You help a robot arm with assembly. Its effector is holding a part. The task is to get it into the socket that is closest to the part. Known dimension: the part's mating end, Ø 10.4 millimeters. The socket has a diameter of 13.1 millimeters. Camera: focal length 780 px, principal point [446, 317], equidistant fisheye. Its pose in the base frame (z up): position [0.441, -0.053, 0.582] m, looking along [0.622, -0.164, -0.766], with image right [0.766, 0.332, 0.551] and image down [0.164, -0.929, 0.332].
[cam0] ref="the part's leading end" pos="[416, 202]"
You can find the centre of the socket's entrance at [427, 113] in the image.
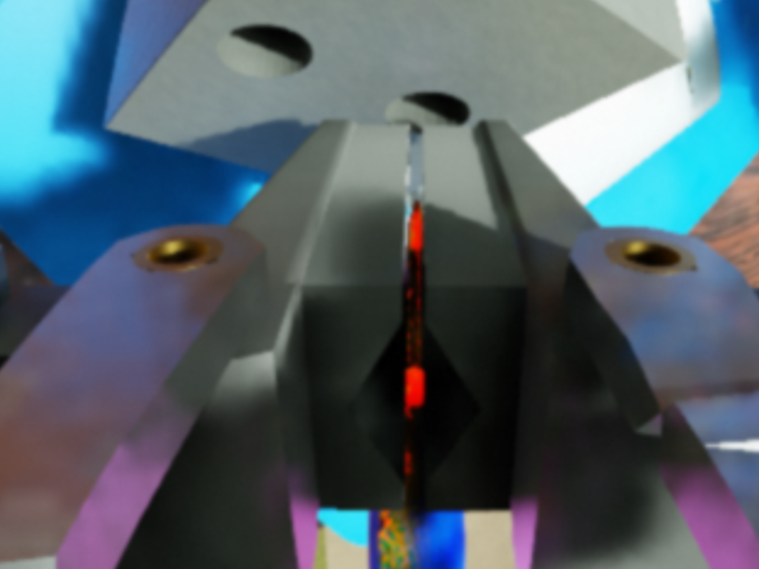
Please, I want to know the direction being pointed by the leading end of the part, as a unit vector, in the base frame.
[0.17, 0.70, -0.69]
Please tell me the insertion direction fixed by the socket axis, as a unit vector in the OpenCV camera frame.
[-0.02, -0.97, 0.25]
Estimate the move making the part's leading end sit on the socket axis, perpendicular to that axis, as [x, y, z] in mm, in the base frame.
[1.0, 0.8, 1.3]
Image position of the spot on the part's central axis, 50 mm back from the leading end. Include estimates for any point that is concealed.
[416, 538]
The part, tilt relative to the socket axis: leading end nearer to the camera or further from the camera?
Further
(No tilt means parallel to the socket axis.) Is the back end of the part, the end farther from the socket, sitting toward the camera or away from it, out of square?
Toward the camera
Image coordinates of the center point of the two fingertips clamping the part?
[415, 204]
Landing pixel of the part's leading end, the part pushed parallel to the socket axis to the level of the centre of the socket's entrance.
[416, 115]
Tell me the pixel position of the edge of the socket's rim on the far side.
[427, 133]
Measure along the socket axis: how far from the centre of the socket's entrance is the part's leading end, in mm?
14.6 mm
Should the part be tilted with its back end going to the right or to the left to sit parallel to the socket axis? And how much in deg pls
0°
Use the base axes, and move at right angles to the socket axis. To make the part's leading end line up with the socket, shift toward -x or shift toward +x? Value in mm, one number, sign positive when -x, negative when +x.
-1.0
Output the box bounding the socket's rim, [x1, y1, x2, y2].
[384, 92, 470, 133]
